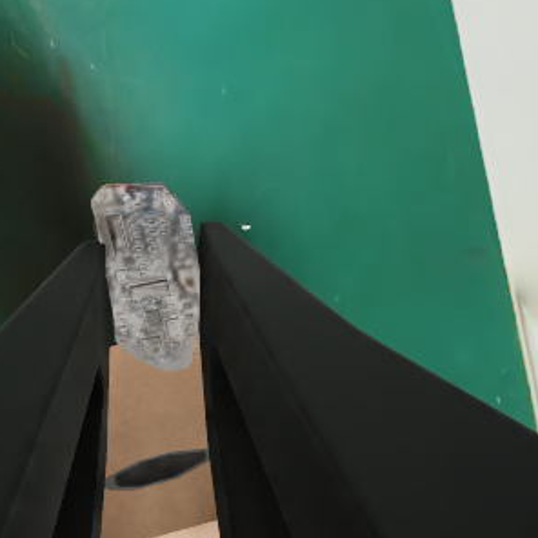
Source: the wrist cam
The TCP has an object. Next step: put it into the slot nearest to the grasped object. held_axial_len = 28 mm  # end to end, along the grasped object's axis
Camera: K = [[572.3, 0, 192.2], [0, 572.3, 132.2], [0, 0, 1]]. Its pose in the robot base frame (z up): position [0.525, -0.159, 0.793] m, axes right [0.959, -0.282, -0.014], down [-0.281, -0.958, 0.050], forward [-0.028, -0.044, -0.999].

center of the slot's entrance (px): (160, 468)
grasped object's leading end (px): (174, 369)
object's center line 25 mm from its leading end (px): (136, 205)
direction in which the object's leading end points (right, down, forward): [0.17, 0.93, 0.33]
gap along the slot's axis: 20.5 mm
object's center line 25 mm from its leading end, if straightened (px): (115, 211)
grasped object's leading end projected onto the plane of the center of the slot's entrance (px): (213, 475)

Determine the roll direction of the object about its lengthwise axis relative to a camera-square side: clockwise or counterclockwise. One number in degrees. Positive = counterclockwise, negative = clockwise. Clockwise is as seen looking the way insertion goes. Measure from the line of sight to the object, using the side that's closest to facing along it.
-7

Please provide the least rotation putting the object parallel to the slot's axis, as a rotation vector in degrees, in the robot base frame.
[0, -2, 6]

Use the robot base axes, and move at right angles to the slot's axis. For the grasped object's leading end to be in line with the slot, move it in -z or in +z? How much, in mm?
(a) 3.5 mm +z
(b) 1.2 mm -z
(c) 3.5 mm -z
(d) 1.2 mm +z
c

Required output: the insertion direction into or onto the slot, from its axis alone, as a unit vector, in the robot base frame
[0.00, -0.96, -0.29]

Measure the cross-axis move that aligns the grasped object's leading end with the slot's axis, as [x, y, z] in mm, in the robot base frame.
[-8.1, 1.0, -3.5]

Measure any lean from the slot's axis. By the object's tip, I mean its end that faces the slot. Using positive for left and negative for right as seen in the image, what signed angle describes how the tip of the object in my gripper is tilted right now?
6°

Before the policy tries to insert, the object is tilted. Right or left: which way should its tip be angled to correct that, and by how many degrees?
Right, 6 degrees

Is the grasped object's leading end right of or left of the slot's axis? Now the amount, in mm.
right, 6.9 mm

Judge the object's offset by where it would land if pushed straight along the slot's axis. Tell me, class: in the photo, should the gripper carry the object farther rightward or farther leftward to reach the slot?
It should carry it farther leftward.

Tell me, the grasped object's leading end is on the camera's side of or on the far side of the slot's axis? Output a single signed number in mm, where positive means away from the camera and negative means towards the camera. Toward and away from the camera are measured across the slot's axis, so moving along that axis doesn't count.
-5.6

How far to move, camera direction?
5.6 mm away from the camera.

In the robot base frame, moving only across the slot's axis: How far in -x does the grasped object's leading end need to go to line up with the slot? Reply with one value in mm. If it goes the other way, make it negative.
8.1
